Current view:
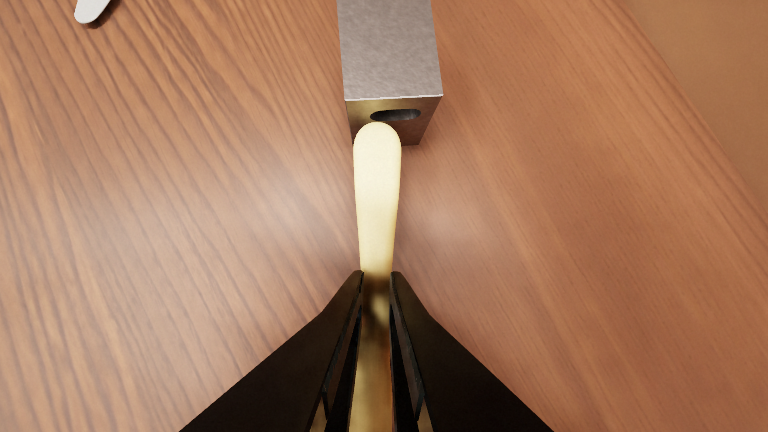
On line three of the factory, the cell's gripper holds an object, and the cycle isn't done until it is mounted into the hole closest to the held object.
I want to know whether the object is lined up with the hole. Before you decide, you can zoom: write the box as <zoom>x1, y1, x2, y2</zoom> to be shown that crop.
<zoom>220, 60, 490, 330</zoom>
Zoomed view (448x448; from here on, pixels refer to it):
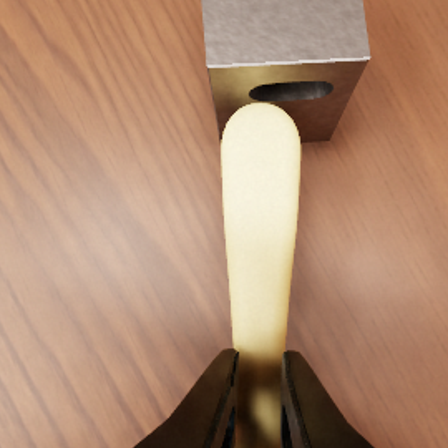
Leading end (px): (261, 104)
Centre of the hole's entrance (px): (291, 91)
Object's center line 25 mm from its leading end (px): (261, 189)
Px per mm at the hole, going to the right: 3.7
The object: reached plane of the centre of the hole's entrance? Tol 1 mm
Yes
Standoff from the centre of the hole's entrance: 0.2 mm
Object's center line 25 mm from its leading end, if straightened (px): (269, 189)
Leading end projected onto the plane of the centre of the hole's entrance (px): (261, 104)
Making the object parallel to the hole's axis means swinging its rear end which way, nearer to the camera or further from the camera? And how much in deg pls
Further, 1 degree
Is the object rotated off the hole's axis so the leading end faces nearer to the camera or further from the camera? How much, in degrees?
Further, 1 degree
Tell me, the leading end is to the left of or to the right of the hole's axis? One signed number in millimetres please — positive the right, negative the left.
-8.8
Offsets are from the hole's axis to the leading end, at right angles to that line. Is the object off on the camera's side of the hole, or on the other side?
the other side
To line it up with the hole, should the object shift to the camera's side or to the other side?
the camera's side
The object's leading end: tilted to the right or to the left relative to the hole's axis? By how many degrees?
Right, 5 degrees
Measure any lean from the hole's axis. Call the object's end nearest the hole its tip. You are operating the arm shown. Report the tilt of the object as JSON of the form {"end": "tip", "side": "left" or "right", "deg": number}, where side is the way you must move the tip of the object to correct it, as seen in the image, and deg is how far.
{"end": "tip", "side": "left", "deg": 5}
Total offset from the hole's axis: 10.0 mm
